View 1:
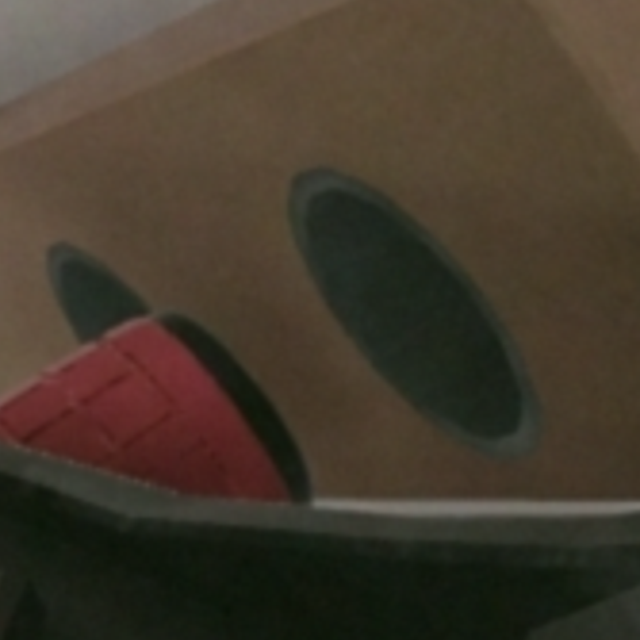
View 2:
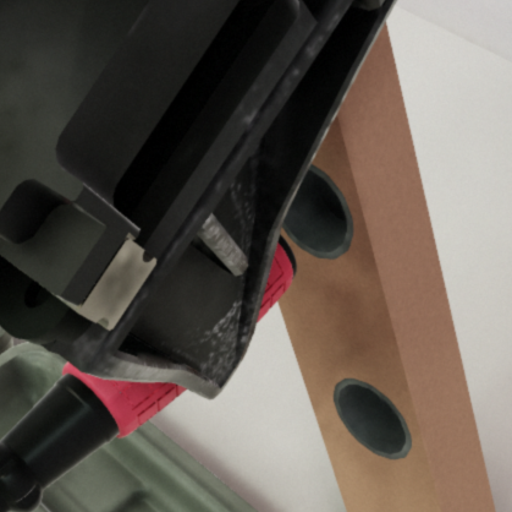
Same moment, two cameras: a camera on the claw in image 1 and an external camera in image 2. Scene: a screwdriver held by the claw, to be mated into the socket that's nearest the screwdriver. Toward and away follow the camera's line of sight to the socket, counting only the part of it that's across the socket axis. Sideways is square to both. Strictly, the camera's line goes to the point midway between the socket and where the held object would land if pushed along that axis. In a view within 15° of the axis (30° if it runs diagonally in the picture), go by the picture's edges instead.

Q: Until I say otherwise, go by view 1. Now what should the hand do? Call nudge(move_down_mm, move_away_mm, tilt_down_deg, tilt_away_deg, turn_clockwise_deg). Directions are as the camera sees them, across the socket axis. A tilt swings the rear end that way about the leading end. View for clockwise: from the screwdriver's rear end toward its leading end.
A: nudge(2.5, -2.7, 2, -7, 0)
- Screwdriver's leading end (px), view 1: (254, 395)
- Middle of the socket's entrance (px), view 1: (410, 314)
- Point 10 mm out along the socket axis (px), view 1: (309, 395)
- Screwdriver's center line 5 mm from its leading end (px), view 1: (200, 435)
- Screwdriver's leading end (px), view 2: (272, 246)
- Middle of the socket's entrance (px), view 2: (309, 210)
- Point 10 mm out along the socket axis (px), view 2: (280, 230)
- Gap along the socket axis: 12.3 mm
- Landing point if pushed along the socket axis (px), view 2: (307, 222)
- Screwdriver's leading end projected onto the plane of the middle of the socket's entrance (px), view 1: (377, 296)
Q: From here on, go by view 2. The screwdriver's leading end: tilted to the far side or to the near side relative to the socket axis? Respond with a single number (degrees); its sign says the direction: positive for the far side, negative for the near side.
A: -4
